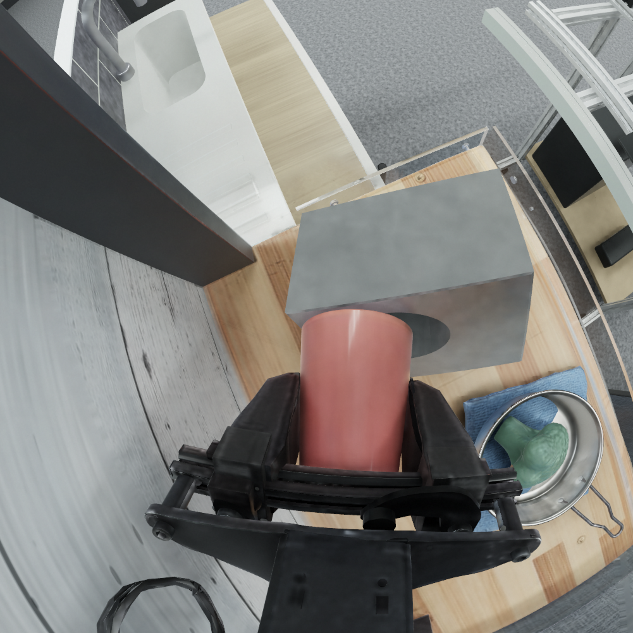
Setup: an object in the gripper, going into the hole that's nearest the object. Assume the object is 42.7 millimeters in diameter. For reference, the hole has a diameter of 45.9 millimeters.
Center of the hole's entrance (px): (394, 339)
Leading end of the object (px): (357, 335)
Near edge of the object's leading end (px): (354, 308)
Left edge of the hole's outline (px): (339, 338)
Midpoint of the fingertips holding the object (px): (353, 401)
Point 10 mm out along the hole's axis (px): (395, 361)
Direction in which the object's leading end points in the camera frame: [0.08, -0.78, 0.62]

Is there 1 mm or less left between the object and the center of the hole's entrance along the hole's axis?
No
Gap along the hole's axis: 3.4 mm
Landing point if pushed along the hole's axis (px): (357, 327)
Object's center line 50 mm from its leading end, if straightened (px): (350, 467)

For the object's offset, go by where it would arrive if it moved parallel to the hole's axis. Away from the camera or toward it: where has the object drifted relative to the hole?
Toward it

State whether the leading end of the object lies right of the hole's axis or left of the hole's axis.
Left
